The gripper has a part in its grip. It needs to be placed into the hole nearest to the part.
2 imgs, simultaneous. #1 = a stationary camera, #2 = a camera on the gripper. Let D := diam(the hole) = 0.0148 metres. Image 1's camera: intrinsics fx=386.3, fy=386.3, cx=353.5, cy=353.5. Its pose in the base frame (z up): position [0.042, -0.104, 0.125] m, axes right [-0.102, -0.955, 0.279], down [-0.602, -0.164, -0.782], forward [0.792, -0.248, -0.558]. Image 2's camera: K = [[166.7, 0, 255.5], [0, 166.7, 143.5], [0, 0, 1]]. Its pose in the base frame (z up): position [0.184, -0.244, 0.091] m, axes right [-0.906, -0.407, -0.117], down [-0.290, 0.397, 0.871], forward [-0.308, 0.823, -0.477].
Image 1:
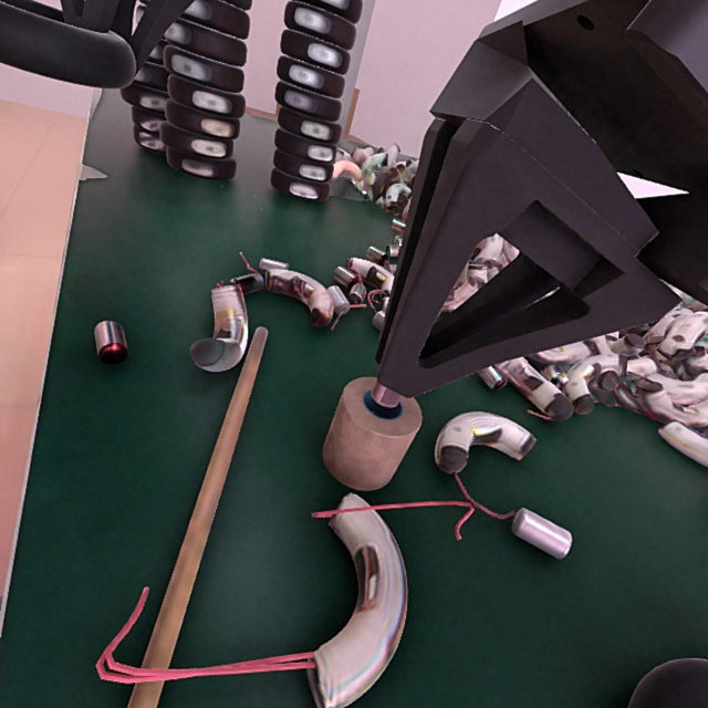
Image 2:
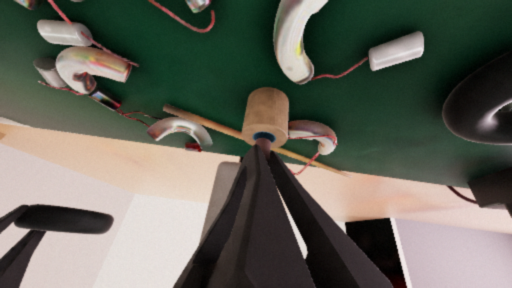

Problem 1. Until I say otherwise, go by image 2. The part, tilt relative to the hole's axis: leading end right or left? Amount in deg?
Right, 2 degrees
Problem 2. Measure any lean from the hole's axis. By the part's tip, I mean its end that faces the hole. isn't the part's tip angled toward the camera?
no
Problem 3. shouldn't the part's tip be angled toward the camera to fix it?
yes
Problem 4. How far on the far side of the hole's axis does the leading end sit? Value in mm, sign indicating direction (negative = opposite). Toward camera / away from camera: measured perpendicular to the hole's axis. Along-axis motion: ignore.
0.5
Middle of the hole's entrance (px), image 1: [383, 404]
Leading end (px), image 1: [383, 398]
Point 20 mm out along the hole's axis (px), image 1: [401, 363]
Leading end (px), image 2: [263, 141]
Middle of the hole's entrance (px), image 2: [264, 138]
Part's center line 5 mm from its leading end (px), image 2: [262, 147]
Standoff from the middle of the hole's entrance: 2.7 mm
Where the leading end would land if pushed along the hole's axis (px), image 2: [263, 138]
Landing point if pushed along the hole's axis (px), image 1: [381, 404]
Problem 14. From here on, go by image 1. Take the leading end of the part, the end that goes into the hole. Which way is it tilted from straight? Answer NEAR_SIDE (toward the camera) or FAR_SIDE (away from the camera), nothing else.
NEAR_SIDE
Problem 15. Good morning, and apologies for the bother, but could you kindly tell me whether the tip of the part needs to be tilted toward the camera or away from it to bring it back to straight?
Away
